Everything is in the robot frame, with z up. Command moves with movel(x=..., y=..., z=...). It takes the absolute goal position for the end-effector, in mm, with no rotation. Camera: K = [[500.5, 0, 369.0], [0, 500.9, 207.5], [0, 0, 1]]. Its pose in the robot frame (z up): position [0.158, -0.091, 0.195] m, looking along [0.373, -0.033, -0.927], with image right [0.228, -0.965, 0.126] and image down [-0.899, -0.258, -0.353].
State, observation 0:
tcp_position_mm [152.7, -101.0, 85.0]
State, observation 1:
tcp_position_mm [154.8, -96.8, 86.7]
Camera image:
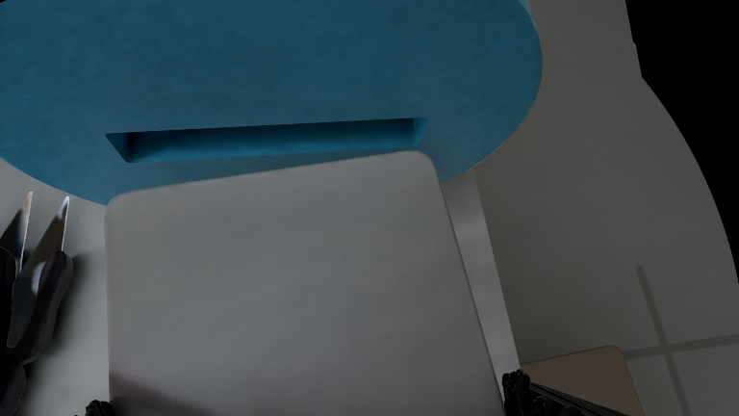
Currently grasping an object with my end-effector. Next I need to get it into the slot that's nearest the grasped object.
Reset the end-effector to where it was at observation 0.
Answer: movel(x=152.7, y=-101.0, z=85.0)
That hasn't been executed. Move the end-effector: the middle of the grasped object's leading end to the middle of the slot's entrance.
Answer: movel(x=164.6, y=-93.4, z=86.4)
